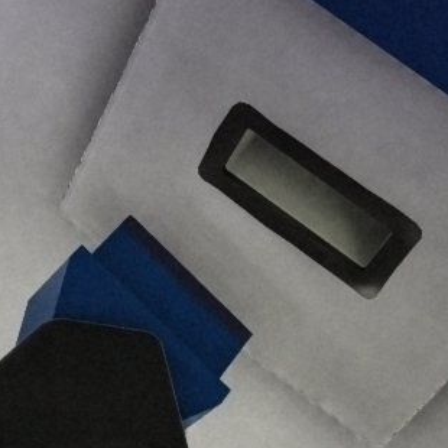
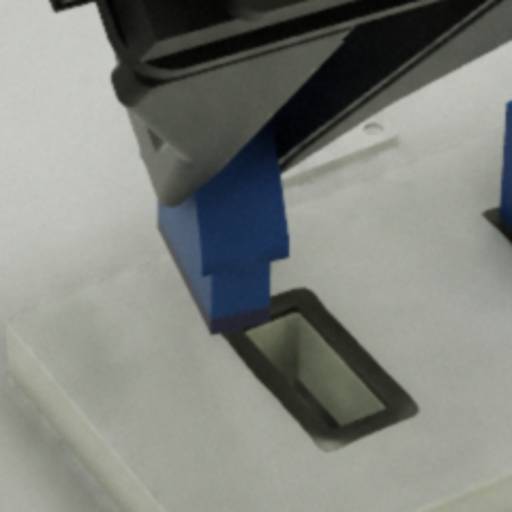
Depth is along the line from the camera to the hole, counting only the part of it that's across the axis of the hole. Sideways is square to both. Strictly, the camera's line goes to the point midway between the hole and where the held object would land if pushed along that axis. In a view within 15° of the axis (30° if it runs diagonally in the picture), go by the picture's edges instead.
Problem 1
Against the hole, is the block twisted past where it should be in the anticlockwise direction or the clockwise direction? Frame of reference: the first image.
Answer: clockwise

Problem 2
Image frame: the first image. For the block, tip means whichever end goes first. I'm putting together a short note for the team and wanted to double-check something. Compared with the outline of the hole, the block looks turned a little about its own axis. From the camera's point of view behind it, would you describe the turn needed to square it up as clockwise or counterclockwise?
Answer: Counterclockwise

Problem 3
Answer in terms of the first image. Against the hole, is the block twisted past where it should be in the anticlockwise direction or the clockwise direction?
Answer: clockwise

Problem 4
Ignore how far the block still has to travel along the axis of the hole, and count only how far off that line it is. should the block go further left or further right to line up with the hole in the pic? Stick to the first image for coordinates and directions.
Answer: further right

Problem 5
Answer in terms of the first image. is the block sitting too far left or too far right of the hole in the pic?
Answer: too far left

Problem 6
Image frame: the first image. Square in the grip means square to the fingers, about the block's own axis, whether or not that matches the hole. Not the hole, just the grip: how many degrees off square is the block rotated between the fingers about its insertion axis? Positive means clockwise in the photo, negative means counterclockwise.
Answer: 6°

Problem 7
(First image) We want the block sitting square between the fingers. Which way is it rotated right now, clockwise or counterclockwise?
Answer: Right now it's rotated clockwise, by 6°.

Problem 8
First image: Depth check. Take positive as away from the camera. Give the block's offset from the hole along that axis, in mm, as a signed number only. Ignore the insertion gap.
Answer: +9.8

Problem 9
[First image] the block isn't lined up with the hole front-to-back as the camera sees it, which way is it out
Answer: back, away from the camera
